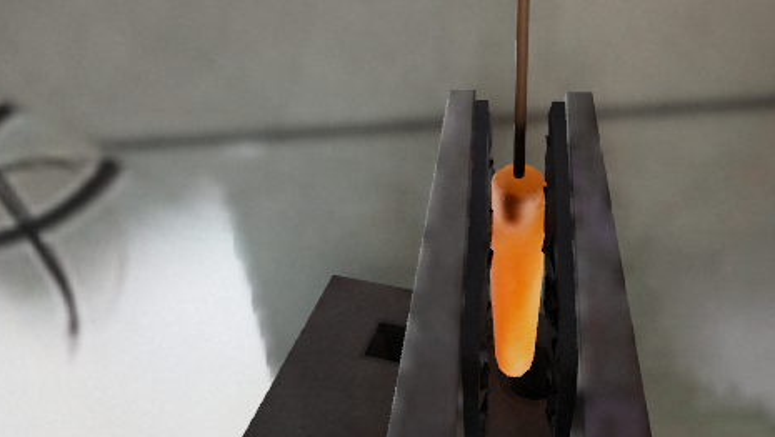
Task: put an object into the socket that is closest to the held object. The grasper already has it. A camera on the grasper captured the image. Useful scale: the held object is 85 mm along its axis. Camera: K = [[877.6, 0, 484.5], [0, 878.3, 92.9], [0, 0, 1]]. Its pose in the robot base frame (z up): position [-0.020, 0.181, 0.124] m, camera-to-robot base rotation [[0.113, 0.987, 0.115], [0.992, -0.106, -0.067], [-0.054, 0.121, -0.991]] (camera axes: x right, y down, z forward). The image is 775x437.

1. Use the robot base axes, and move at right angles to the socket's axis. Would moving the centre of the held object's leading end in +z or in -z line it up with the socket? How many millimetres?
0.2 mm -z

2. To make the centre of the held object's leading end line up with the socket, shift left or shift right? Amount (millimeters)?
4.0 mm right

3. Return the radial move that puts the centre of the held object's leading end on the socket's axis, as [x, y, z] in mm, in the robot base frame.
[0.1, 4.0, -0.2]

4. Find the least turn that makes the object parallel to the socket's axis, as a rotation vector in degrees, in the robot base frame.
[2, 2, 4]

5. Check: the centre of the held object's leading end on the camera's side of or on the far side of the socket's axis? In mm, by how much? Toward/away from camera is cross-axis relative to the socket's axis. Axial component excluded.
0.0 mm

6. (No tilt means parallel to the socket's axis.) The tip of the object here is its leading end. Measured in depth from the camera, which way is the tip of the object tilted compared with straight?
Toward the camera

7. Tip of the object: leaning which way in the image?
Left

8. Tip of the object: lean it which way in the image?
Right

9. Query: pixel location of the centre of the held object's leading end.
(514, 365)

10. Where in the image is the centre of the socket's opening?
(536, 372)

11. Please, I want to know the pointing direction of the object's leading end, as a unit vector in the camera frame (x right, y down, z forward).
[0.00, 0.82, 0.57]

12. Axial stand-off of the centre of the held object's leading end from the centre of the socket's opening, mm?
2.5 mm

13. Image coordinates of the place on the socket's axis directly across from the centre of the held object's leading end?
(535, 364)

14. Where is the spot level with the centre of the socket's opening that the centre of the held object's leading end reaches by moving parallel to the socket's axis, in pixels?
(515, 374)

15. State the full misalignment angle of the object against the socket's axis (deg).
5
